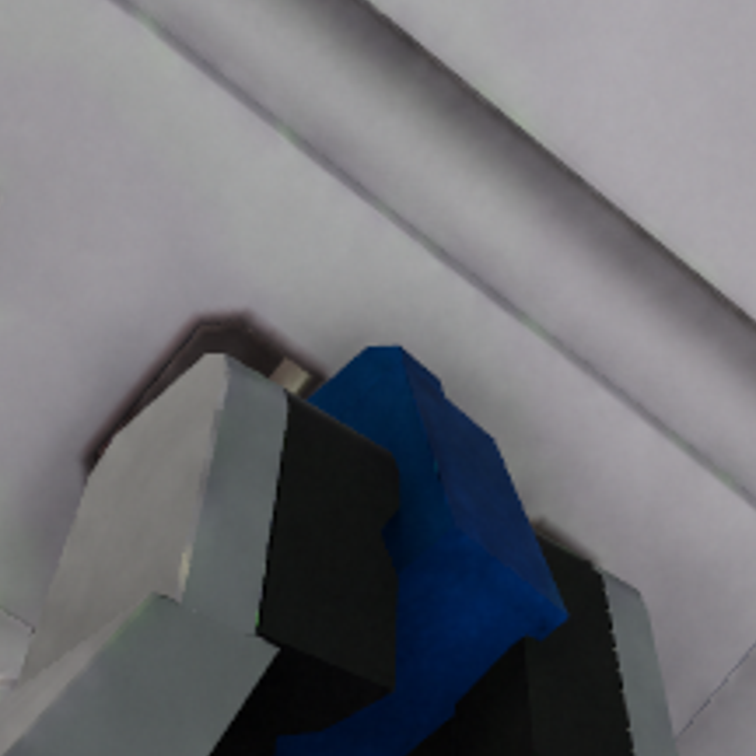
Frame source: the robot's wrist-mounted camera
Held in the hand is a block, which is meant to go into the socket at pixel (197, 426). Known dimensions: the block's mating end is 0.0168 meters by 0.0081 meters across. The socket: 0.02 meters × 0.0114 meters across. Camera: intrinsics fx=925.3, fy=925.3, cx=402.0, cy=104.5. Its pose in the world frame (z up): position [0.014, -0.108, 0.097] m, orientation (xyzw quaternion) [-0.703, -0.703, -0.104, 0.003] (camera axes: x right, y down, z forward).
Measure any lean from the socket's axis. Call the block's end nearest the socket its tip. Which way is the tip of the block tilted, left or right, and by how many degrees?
Left, 2 degrees

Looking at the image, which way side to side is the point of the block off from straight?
Left

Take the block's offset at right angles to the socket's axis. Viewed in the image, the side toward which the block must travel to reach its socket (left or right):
Left

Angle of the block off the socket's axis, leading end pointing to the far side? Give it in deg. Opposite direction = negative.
-11

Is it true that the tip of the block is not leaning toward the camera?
No

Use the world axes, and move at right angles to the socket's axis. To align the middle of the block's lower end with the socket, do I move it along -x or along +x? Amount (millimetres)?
+x, 2.0 mm

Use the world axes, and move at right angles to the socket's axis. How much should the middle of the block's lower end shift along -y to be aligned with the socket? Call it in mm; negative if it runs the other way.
13.2

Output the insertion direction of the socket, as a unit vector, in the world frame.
[0.00, 0.00, -1.00]

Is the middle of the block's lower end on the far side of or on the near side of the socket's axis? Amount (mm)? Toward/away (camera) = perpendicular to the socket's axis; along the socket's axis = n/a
Near side, 1.8 mm

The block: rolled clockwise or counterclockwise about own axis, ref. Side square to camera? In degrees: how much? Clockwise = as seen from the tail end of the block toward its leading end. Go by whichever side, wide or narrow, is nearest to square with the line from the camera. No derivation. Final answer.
Counterclockwise, 34°

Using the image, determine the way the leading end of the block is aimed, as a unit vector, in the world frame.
[-0.19, -0.04, -0.98]

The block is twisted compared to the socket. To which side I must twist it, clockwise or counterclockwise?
Counterclockwise

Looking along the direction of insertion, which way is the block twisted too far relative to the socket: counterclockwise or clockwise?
clockwise

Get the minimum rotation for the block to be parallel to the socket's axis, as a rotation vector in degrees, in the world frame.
[2, -11, 0]

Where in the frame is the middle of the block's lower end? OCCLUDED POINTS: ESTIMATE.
(344, 416)

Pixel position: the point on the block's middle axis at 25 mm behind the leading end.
(393, 662)

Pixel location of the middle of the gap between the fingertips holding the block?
(379, 493)

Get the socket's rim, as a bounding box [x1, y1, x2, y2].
[97, 324, 308, 538]

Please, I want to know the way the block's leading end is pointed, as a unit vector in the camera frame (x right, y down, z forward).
[-0.19, -0.33, 0.93]

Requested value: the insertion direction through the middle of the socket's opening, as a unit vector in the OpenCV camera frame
[-0.15, -0.14, 0.98]

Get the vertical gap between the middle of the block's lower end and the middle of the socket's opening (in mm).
3.6 mm

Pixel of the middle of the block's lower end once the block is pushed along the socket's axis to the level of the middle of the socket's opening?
(341, 397)
